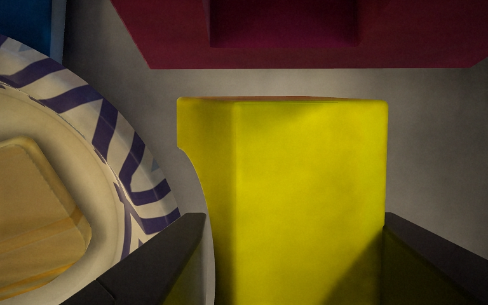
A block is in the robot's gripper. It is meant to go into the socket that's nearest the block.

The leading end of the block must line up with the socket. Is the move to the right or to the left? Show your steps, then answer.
Leading end at x=276, y=97, socket at x=290, y=23
Gap along the axis ≈ 13.9 mm
Pushed straight in, it lands at x=275, y=24
Its miss has a component of 15.3 px to the left
Scale that way ≈ 5.42 px/mm
Offset = 15.3 / 5.42 = 2.8 mm
So: right
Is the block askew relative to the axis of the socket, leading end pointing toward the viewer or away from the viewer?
toward
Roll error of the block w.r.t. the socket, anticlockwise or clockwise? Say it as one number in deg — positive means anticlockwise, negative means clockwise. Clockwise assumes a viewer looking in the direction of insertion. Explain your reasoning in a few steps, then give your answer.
Across its leading end, its midline runs from x=199, y=98 to x=343, y=97
Matched to the socket, that would run from x=194, y=97 to x=357, y=98
So it's rolled about 24° clockwise
So: -24
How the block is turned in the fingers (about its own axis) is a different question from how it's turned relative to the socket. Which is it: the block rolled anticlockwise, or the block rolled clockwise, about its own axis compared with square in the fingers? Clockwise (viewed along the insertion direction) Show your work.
Across its leading end, its midline runs from x=199, y=98 to x=343, y=97
Square in the fingers, that would run from x=194, y=97 to x=357, y=98
So it's rolled about 24° clockwise
So: clockwise
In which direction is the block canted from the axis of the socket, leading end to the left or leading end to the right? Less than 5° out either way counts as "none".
none
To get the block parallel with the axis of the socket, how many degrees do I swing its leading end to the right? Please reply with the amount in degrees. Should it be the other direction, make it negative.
-2
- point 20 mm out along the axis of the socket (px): x=292, y=130
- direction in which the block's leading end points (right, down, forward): [0.01, -0.99, -0.13]
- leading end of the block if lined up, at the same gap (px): x=291, y=97
